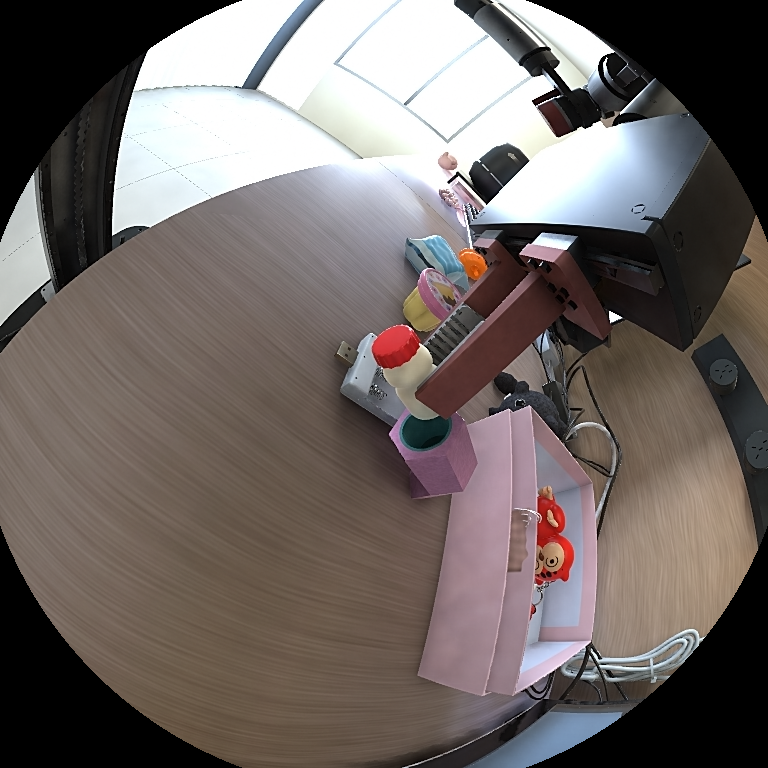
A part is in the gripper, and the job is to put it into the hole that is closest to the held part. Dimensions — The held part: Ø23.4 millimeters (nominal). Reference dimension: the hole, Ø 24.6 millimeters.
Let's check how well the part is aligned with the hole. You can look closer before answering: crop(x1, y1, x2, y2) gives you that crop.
crop(320, 320, 490, 490)
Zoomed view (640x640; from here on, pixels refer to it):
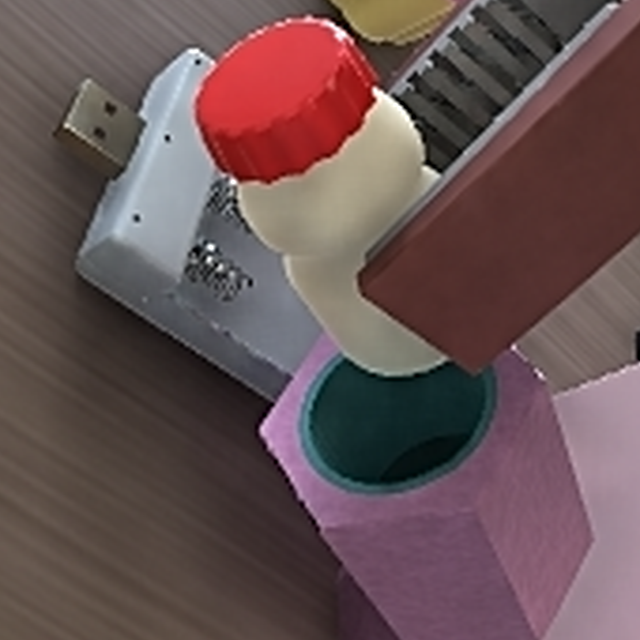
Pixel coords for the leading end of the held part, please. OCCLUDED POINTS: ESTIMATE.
(417, 311)
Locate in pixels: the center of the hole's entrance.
(395, 405)
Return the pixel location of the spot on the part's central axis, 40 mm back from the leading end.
(285, 102)
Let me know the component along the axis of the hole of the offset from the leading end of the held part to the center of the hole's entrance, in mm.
3.9 mm
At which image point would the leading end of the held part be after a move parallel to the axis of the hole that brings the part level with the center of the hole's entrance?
(425, 328)
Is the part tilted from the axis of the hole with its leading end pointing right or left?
Right
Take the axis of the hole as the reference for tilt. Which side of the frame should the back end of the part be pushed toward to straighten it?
Right
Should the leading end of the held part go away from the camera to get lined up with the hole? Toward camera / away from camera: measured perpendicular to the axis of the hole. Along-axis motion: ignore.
No
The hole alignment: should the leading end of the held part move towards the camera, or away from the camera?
Towards
